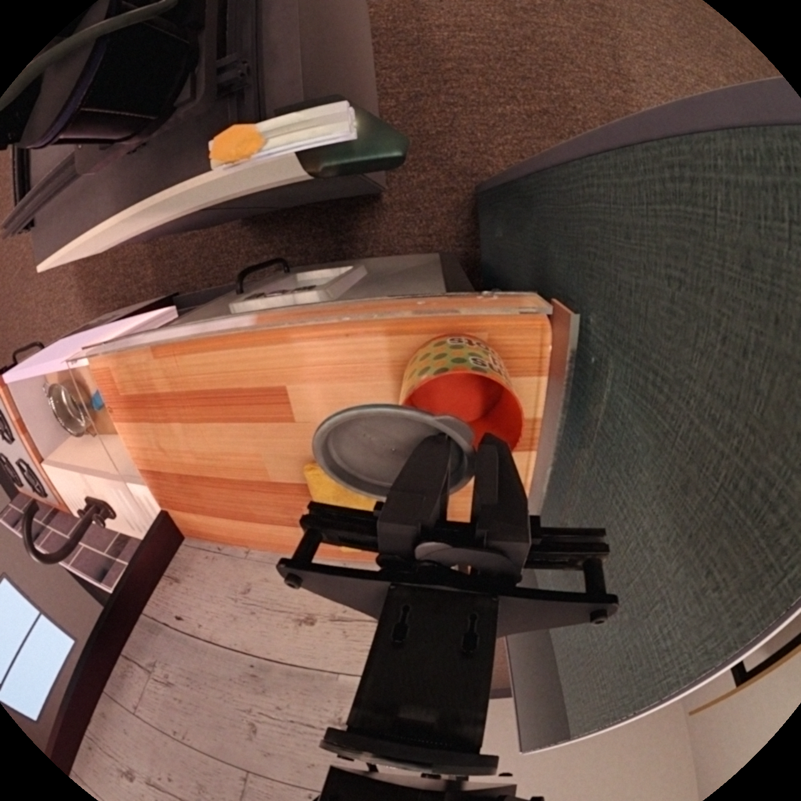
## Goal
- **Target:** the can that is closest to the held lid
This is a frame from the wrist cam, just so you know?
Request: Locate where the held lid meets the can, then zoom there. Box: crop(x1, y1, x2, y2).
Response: crop(150, 220, 540, 610)
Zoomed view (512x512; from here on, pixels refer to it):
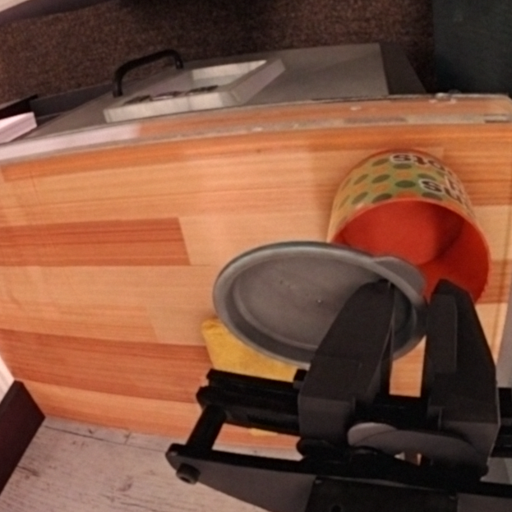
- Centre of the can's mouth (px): (407, 275)
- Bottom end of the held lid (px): (321, 303)
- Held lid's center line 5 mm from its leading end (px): (319, 316)
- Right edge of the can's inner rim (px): (488, 276)
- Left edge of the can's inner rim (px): (325, 273)
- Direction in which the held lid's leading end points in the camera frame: [0.11, -0.71, 0.69]
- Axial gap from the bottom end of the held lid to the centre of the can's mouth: 29.0 mm
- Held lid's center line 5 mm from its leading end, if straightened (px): (319, 313)
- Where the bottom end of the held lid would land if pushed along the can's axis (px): (329, 253)
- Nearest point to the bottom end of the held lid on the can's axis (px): (412, 326)
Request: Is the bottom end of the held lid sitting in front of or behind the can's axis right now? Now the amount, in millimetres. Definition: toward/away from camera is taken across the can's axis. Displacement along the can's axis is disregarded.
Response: In front, 8.6 mm
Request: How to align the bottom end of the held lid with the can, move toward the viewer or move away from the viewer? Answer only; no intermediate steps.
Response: Away
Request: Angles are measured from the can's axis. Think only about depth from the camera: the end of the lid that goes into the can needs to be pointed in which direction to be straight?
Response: Away from the camera
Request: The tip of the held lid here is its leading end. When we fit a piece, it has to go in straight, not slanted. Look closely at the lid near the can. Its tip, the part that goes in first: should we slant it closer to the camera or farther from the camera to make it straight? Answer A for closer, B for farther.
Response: B
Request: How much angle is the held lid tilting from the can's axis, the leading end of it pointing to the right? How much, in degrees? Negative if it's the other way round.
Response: 2
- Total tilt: 16°
